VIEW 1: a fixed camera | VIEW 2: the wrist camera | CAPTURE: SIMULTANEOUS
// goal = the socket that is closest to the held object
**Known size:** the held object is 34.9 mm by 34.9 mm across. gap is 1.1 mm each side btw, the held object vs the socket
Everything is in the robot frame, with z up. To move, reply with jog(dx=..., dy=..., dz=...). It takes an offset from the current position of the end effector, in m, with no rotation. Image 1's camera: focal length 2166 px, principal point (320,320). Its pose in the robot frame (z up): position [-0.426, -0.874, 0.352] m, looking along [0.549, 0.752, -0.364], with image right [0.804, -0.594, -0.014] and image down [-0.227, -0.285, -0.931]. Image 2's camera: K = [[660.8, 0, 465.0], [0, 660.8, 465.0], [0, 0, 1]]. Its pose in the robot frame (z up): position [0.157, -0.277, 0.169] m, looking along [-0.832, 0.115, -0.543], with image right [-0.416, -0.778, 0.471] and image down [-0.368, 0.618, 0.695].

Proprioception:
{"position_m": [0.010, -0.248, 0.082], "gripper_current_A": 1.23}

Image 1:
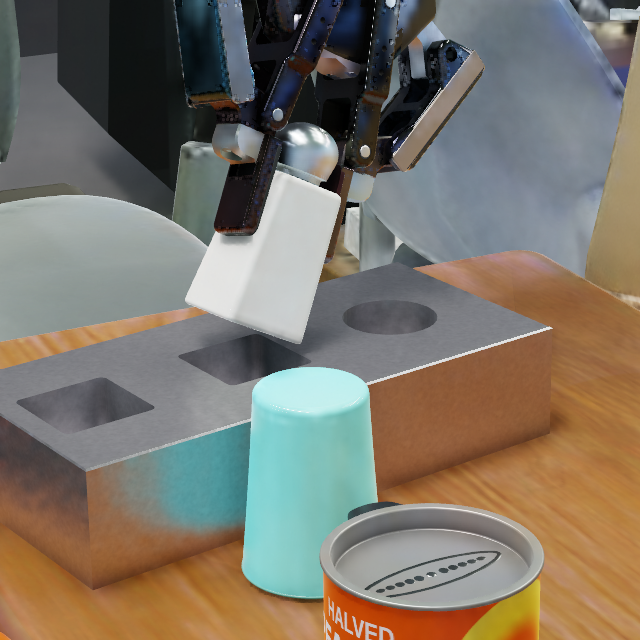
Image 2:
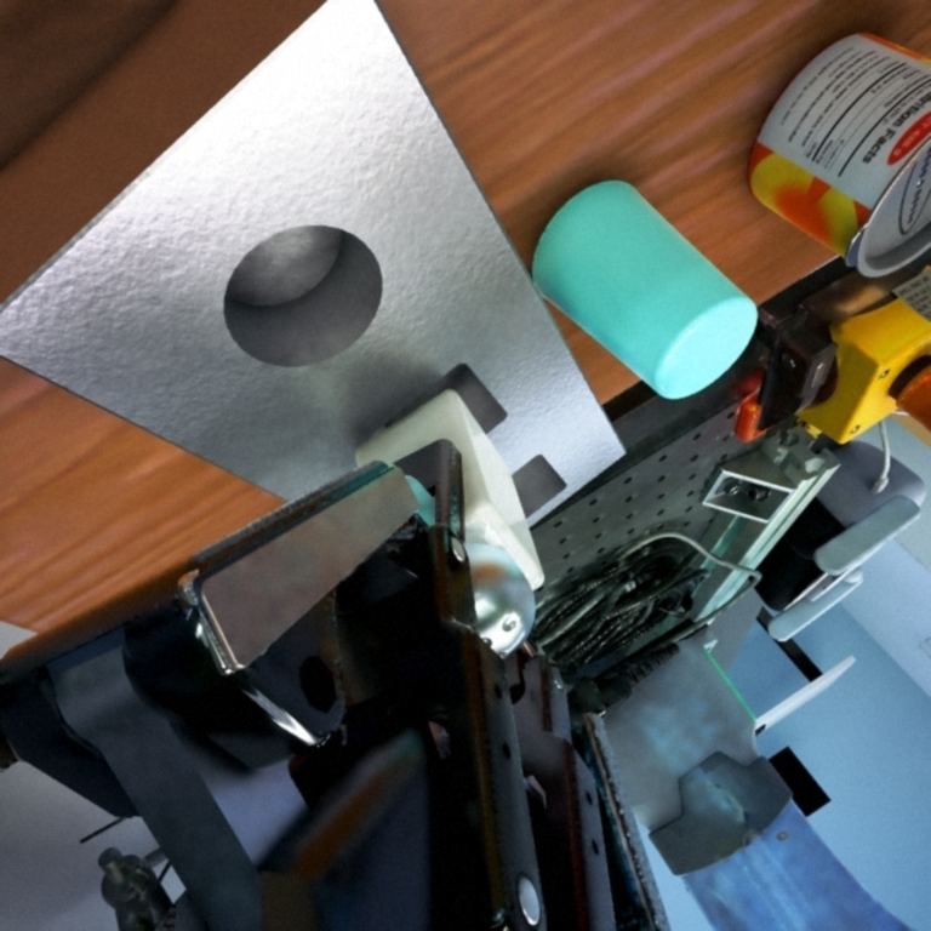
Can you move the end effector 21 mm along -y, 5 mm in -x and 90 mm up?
jog(dx=-0.005, dy=-0.021, dz=0.090)
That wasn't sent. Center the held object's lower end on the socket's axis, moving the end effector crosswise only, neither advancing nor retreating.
jog(dx=-0.004, dy=-0.007, dz=0.000)
